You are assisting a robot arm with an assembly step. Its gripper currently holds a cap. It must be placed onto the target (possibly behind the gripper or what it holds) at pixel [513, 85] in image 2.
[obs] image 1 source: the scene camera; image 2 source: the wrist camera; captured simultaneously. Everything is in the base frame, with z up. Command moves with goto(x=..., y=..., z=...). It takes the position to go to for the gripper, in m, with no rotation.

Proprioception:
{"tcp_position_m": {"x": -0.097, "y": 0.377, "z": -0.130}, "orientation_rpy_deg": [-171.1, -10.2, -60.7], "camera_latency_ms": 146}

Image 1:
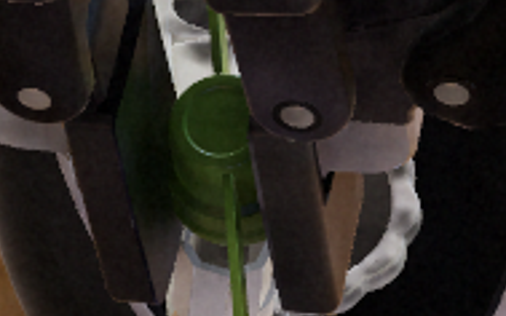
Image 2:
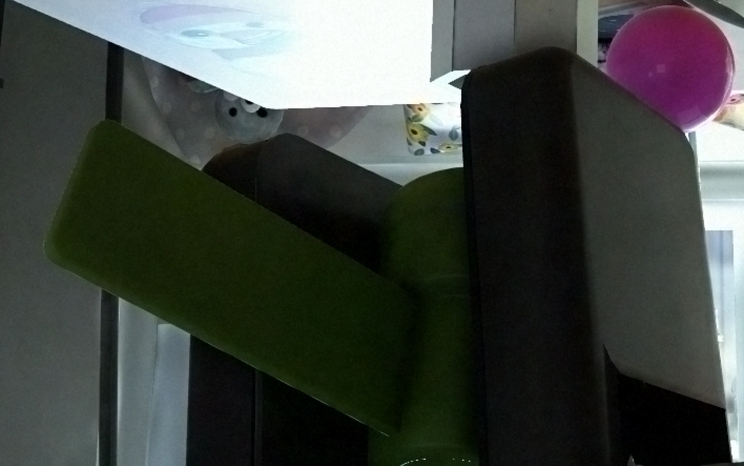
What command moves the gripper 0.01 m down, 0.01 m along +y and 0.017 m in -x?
goto(x=-0.114, y=0.387, z=-0.140)

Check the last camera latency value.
146 ms

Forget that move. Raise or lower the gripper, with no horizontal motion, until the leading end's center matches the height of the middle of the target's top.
goto(x=-0.097, y=0.377, z=-0.141)
